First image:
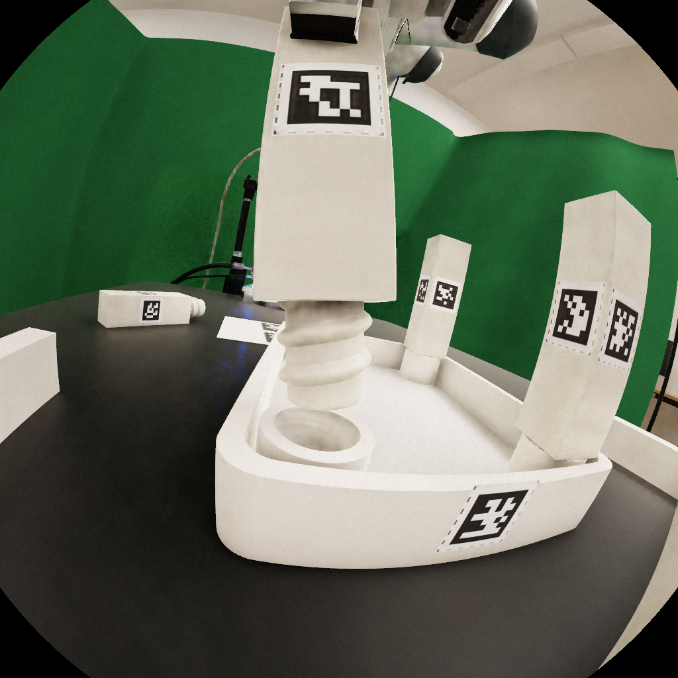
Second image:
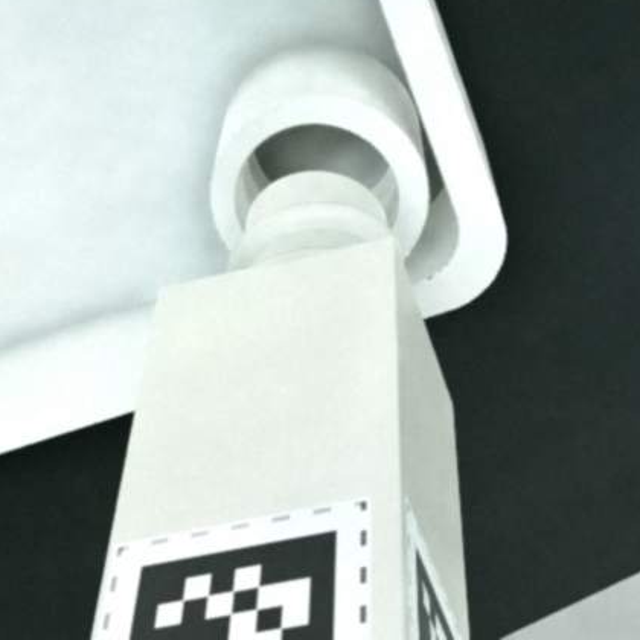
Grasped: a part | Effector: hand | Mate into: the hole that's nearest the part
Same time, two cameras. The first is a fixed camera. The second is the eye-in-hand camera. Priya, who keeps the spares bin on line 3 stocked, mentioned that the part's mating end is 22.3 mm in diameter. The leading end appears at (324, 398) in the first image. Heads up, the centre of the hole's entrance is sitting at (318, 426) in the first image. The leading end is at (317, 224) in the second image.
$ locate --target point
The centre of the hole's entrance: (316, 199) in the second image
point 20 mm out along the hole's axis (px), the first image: (332, 359)
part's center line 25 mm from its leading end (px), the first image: (324, 304)
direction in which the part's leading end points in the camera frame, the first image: [-0.01, 0.99, 0.11]
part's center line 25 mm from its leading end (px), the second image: (311, 344)
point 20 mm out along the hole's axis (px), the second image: (314, 260)
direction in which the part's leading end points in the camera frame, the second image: [-0.01, -0.60, 0.80]
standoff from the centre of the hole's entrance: 8.9 mm
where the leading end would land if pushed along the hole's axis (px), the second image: (318, 198)
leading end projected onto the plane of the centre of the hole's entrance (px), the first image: (318, 427)

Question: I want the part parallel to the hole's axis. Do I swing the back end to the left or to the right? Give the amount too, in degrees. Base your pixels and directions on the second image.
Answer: 0.4 degrees right

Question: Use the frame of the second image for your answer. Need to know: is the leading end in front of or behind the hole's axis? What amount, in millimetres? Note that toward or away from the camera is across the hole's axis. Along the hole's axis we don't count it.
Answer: 0.2 mm in front

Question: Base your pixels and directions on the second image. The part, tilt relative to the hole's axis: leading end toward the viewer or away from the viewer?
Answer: toward

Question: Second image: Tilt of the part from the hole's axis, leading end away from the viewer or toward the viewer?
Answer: toward

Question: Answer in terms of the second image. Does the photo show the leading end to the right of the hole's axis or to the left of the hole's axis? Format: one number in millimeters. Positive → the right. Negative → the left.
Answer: 0.3
